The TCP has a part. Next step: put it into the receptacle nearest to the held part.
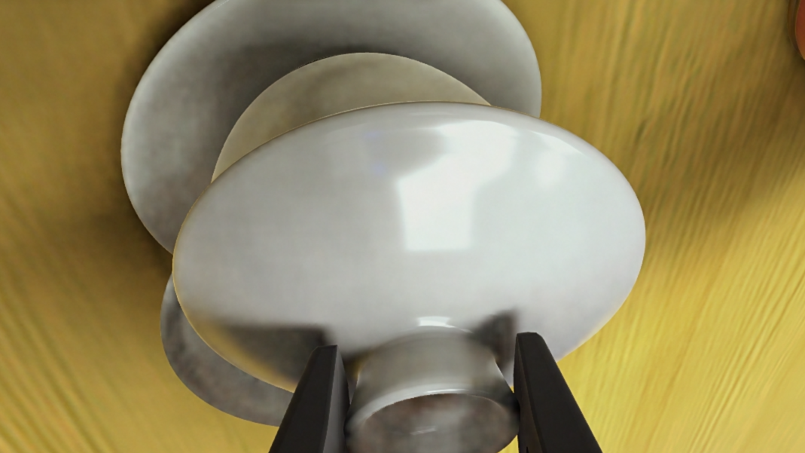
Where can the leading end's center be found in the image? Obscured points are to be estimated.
(416, 276)

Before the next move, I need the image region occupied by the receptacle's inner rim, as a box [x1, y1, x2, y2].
[180, 126, 601, 422]

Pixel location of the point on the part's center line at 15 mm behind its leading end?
(425, 354)

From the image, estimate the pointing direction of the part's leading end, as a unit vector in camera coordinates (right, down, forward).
[-0.13, -0.78, 0.61]

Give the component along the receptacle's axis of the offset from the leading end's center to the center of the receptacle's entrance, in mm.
11

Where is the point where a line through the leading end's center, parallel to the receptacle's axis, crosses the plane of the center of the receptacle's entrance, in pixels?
(395, 227)

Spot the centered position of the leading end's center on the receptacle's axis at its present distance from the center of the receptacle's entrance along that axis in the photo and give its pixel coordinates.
(424, 344)

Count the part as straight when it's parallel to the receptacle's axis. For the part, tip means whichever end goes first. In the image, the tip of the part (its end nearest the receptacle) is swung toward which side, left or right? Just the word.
right

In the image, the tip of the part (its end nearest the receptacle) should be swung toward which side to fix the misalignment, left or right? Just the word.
left

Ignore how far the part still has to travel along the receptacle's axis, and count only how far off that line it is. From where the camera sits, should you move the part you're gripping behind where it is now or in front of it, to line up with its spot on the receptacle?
Behind
